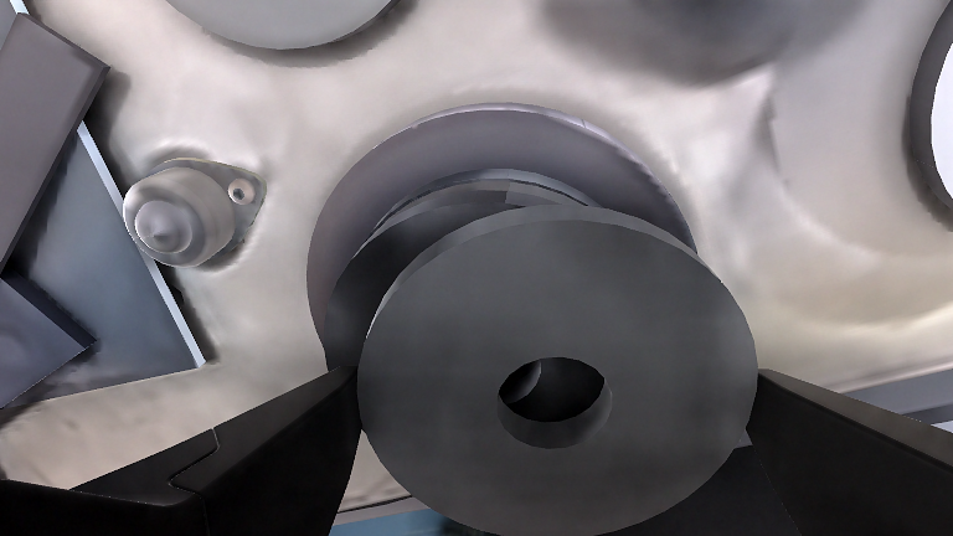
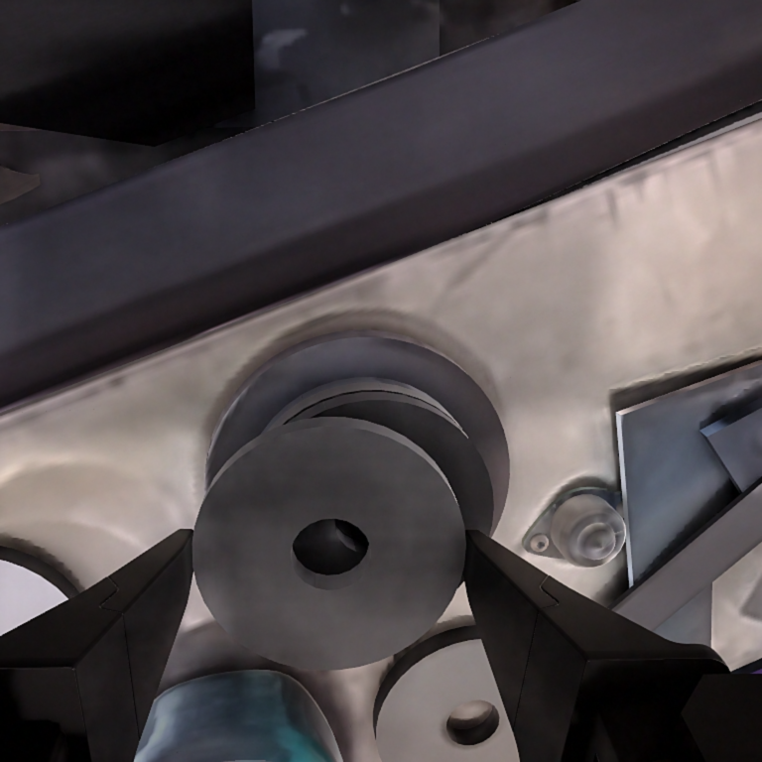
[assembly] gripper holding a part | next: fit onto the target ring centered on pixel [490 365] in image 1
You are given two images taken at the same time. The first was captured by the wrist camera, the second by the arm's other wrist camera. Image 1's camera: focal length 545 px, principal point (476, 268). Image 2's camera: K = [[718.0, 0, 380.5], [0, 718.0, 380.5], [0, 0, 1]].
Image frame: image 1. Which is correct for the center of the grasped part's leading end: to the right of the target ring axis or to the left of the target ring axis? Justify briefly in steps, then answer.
Leading end at (549, 380), target ring at (490, 365)
Gap along the axis ≈ 6.9 mm
Pushed straight on, it lands at (549, 359)
Its miss has a component of 58.6 px to the right
Scale that way ≈ 4.69 px/mm
Offset = 58.6 / 4.69 = 12.5 mm
Answer: Right

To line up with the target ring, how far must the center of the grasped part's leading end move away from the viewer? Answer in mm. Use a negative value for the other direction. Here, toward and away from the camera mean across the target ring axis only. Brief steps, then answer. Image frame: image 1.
Image 1: leading end at (549, 380), target ring at (490, 365)
Image 2: leading end at (330, 541), target ring at (371, 520)
Let g be the gap along the axis, d the offset away from image 1's camera, and s the offset to the right in image 1
s ≈ 12.5 mm
In image 1 it looks 1.0 mm out along the axis: 0.59 g + 0.8 d - 0.07 s = 1.0
In image 2 it looks 1.8 mm out along the axis: 0.49 g - 0.82 d - 0.3 s = 1.8
Solving: g = 6.8 mm, d = -2.7 mm
Answer: 2.7

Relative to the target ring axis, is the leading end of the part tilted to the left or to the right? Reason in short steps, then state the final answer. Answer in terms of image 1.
Leading end at (549, 380)
10 mm back along its center line: (555, 413)
If it were straight, that would be at (550, 413)
The difference has a component of 4.9 px to the right
At about 5.49 px/mm, that's 4.9 / 5.49 = 0.9 mm
Its tail end leans asin(0.9 / 10) = 5° that way, so its leading end points to the left
Answer: Left
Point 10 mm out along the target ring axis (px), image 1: (486, 395)
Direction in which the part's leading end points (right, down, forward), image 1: [0.02, -0.43, 0.90]
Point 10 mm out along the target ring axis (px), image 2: (376, 537)
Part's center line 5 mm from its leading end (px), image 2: (330, 550)
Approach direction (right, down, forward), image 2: [-0.16, -0.29, 0.94]
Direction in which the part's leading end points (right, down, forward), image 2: [-0.08, -0.28, 0.96]
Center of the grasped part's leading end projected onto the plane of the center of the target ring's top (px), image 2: (328, 529)

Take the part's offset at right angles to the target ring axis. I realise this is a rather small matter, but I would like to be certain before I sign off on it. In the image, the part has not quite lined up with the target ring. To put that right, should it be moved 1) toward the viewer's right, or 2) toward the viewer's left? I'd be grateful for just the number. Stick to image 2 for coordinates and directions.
1

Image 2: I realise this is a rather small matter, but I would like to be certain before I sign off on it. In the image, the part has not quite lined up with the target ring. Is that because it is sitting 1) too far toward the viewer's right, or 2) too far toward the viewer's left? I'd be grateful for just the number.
2
